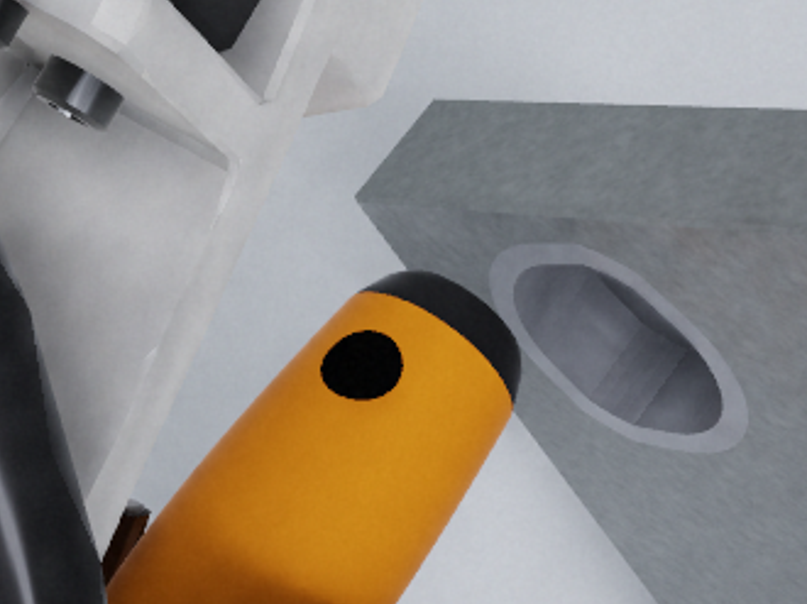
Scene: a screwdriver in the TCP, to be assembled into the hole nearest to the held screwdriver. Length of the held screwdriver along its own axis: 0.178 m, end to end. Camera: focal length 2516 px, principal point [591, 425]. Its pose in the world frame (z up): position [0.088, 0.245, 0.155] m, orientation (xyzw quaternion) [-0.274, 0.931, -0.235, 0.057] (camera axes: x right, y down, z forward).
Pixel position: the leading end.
[458, 320]
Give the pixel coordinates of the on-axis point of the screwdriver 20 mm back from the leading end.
[358, 453]
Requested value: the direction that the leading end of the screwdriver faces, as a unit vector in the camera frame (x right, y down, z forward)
[0.52, -0.75, 0.41]
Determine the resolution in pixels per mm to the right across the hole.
8.6
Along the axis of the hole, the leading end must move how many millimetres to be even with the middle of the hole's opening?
11 mm
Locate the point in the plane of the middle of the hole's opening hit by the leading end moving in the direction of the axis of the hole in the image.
[511, 251]
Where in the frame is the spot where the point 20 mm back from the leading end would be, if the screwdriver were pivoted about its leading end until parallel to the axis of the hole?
[356, 452]
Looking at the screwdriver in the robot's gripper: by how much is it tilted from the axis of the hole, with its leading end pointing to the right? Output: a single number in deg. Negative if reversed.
-1
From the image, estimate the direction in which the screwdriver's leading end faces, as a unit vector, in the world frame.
[0.02, -1.00, 0.00]
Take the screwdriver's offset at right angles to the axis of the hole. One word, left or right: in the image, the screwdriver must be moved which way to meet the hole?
right
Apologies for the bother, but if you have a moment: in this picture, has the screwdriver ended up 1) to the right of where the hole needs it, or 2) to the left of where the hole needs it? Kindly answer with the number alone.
2
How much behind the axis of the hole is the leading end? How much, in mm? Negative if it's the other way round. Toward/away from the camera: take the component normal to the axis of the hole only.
-5
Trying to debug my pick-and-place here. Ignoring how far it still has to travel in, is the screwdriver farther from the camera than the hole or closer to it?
Closer
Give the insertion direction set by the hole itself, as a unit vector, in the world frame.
[0.00, -1.00, 0.00]
